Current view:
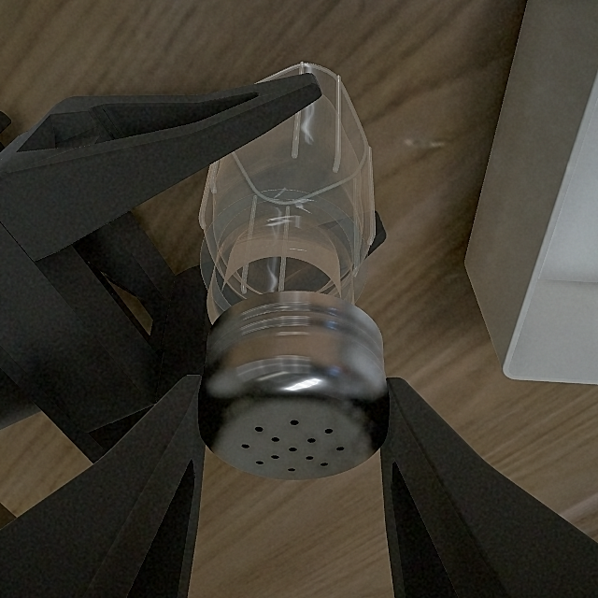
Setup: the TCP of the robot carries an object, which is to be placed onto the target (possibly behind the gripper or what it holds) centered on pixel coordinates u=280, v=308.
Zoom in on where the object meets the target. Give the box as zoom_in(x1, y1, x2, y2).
zoom_in(100, 160, 440, 500)
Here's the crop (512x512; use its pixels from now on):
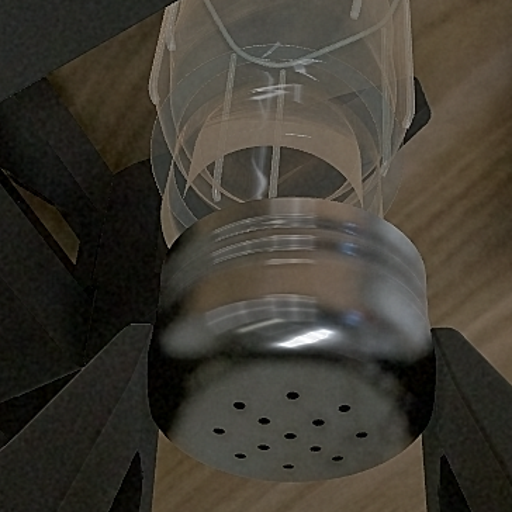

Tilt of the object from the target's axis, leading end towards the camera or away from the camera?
Towards

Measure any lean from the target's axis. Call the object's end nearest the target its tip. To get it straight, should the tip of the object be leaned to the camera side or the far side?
Lean it 13° to the far side.

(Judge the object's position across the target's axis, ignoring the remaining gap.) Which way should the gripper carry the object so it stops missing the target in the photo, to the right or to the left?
It should carry it to the left.

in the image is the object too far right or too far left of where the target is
too far right

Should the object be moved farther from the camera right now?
No
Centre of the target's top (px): (272,224)
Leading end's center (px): (293,284)
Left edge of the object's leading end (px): (161,279)
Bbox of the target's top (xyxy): [162, 129, 383, 308]
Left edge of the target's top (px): (159,216)
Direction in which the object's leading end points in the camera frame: [0.01, -0.74, 0.67]
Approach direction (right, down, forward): [0.03, -0.57, 0.82]
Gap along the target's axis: 10.7 mm
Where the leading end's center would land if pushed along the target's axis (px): (296,235)
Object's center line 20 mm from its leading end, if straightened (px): (287,400)
